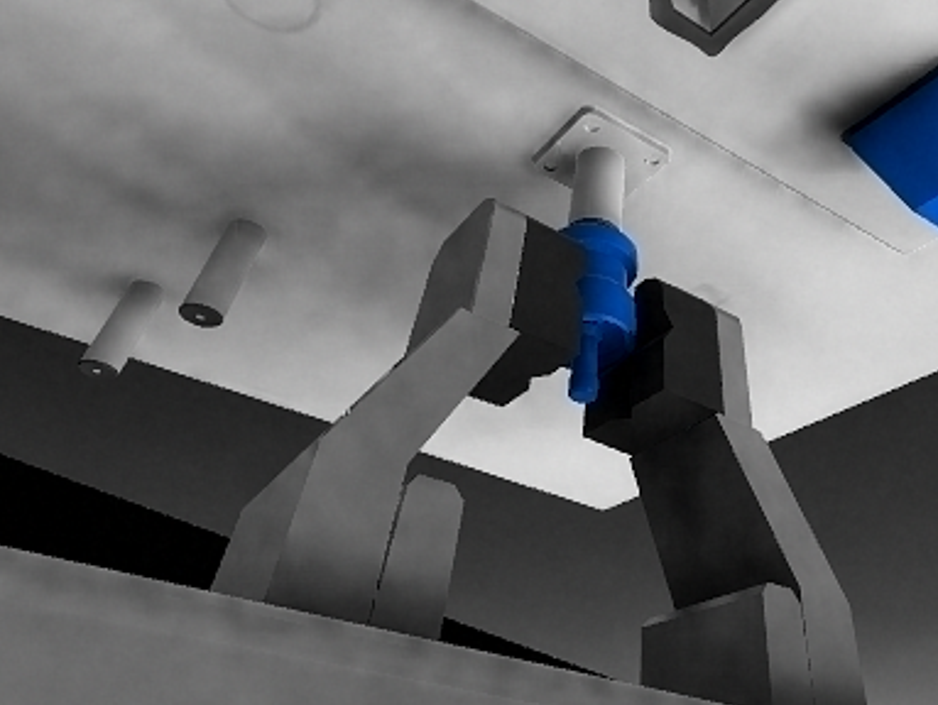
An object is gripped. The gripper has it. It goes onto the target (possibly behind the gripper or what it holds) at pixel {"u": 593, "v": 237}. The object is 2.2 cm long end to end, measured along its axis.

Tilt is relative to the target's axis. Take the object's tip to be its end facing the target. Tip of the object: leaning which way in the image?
Left
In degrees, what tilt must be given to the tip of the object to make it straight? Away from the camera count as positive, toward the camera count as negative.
-4.3°
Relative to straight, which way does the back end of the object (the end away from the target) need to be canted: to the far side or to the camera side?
Far side
